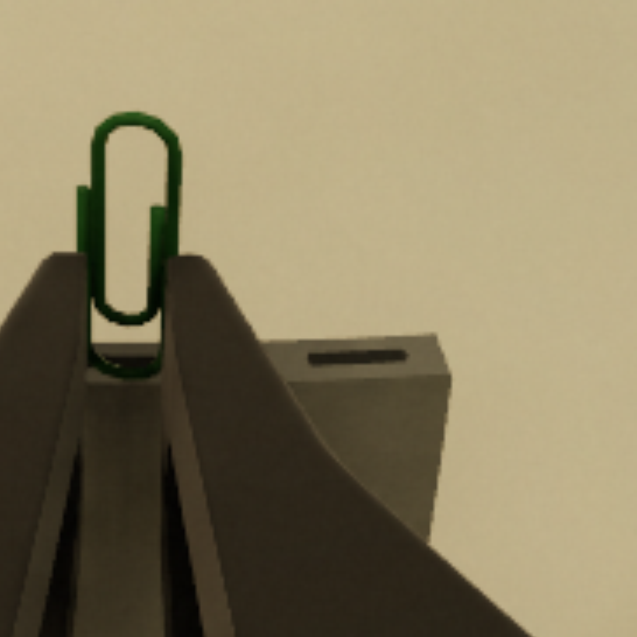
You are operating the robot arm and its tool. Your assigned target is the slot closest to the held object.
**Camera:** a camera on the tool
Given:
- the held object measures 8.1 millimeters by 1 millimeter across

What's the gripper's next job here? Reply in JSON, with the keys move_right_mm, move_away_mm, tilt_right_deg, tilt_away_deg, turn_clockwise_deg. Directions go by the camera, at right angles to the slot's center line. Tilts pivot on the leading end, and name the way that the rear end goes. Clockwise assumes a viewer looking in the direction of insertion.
{"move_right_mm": -1.5, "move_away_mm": 6.6, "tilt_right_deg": 0, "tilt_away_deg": 15, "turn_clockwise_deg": -11}
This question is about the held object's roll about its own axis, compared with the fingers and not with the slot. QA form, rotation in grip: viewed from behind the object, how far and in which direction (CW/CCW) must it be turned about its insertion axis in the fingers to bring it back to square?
11° CCW
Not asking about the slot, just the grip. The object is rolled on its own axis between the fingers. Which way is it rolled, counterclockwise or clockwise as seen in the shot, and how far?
Clockwise, 11°
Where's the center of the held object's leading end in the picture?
[124, 379]
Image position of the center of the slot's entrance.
[107, 361]
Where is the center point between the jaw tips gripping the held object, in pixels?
[125, 308]
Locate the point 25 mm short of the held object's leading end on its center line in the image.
[128, 156]
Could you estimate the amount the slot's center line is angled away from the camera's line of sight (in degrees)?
58°
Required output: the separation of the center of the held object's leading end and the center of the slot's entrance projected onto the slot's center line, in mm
2.4 mm
